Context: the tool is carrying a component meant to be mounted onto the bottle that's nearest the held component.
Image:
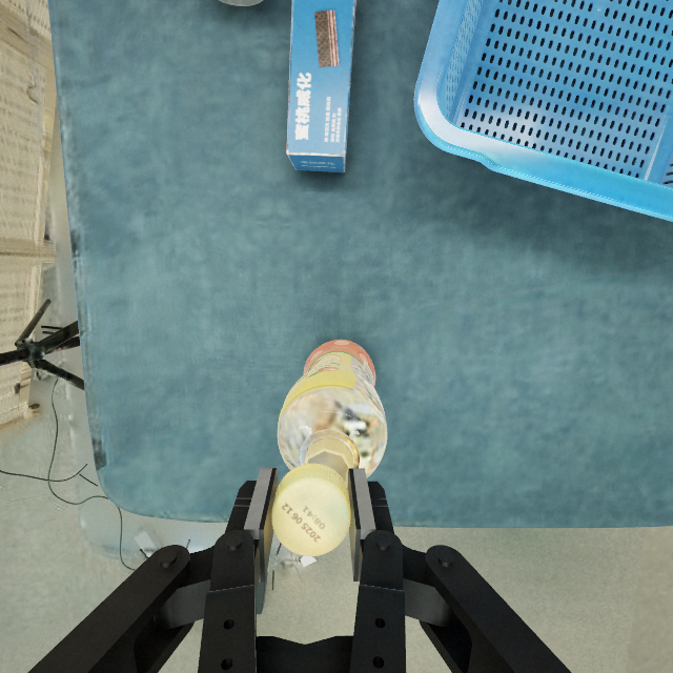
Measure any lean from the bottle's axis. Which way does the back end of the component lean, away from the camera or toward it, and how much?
Toward the camera, 8.6 degrees.
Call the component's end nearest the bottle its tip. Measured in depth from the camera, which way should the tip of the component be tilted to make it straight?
Toward the camera
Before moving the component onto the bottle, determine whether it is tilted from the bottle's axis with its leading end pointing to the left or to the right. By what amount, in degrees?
Left, 3.1°
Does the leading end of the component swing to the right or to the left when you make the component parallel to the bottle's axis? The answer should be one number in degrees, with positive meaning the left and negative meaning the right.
-3.1
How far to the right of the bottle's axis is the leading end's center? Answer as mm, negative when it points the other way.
-5
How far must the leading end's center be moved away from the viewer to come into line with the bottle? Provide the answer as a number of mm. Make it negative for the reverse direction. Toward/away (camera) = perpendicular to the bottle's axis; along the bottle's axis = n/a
2
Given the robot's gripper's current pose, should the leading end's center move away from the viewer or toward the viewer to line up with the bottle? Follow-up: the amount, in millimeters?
Away, 2 mm
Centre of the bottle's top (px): (327, 473)
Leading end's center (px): (312, 499)
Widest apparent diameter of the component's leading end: 75 px
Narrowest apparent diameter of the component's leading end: 73 px
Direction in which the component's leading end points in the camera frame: [-0.03, -0.01, 1.00]
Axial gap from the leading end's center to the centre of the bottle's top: 28 mm
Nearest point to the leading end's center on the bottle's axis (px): (322, 505)
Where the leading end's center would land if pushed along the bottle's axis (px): (318, 468)
